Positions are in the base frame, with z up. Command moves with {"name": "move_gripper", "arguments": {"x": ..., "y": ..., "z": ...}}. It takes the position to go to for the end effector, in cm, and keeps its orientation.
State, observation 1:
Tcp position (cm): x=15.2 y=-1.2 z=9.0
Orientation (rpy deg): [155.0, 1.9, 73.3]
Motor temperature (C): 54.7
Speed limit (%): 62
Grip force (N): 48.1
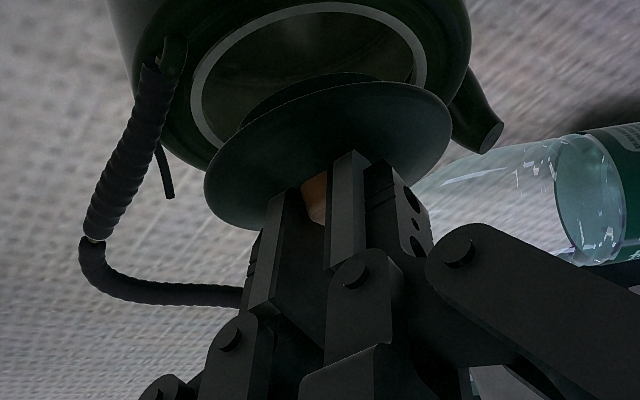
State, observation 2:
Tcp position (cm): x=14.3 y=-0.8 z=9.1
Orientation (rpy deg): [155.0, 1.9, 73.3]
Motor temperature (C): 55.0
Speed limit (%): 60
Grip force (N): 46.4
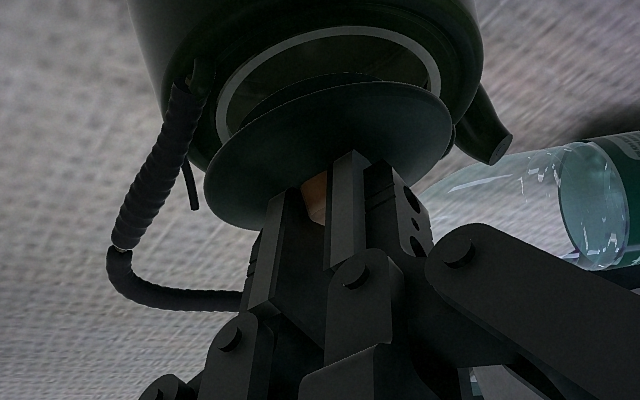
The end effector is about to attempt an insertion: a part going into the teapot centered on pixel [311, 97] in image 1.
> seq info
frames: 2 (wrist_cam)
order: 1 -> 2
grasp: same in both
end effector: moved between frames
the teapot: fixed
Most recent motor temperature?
55.0 C

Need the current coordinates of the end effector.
x=14.3 y=-0.8 z=9.1

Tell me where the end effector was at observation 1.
x=15.2 y=-1.2 z=9.0
